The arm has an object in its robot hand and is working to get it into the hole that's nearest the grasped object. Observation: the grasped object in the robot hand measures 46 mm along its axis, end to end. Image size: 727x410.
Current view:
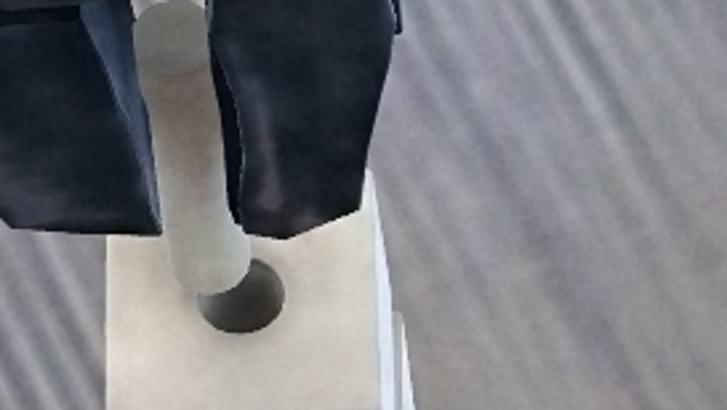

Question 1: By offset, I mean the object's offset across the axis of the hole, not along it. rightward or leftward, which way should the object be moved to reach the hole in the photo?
rightward
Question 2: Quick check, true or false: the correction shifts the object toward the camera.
True
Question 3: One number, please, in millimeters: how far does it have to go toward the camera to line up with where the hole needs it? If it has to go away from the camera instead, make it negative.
+3 mm
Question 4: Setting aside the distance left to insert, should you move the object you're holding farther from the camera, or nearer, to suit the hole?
Nearer
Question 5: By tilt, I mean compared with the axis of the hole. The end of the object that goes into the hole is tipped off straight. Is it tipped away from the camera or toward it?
away
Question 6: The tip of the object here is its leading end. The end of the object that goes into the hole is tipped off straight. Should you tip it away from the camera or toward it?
toward
